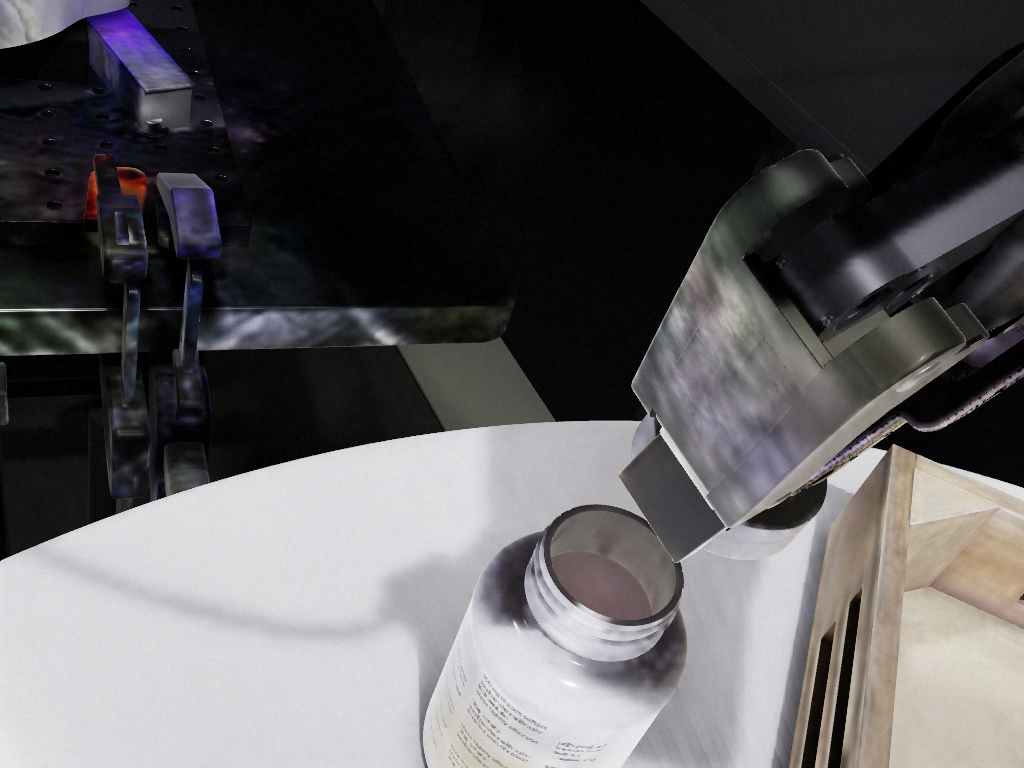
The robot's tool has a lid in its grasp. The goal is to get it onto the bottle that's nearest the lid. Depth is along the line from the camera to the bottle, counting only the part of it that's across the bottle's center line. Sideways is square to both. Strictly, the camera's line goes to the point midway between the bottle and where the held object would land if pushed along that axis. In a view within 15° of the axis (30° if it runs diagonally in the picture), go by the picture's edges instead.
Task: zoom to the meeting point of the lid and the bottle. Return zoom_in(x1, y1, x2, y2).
zoom_in(410, 260, 860, 710)
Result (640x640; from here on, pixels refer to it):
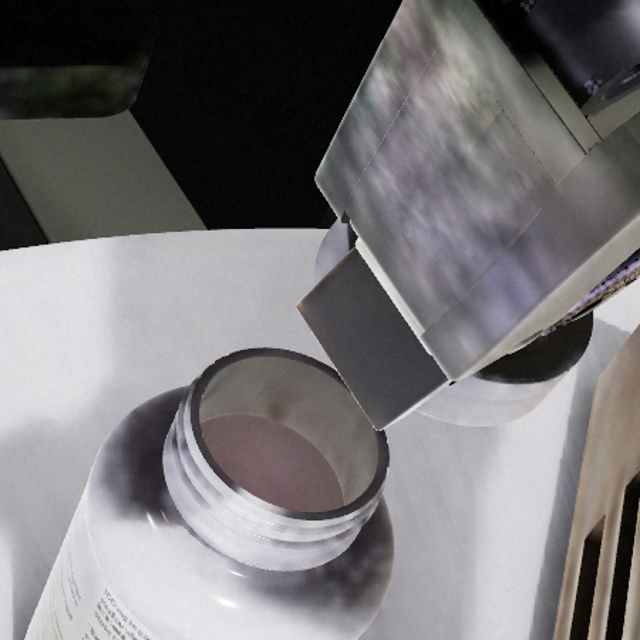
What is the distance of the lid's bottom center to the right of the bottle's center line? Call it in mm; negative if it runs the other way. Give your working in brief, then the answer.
Bottom at (437, 309), bottle at (290, 429)
Gap along the axis ≈ 36.4 mm
Pushed straight on, it lands at (353, 449)
Its miss has a component of 64.5 px to the right
Scale that way ≈ 6.14 px/mm
Offset = 64.5 / 6.14 = 10.5 mm
=> 10.5
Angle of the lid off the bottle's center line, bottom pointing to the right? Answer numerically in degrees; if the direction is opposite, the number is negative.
-6
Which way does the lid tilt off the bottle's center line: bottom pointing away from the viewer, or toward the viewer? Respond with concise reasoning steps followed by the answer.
Bottom at (437, 309)
10 mm back along its center line: (468, 271)
If it were straight, that would be at (463, 265)
The difference has a component of 2.0 px toward the viewer
At about 4.47 px/mm, that's 2.0 / 4.47 = 0.4 mm
Its tail end leans asin(0.4 / 10) = 2° that way, so its bottom points away from the viewer
=> away
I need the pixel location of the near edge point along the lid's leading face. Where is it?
(389, 397)
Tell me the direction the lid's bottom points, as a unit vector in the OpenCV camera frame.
[-0.32, 0.62, 0.72]
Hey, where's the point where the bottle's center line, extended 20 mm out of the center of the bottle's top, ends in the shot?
(330, 355)
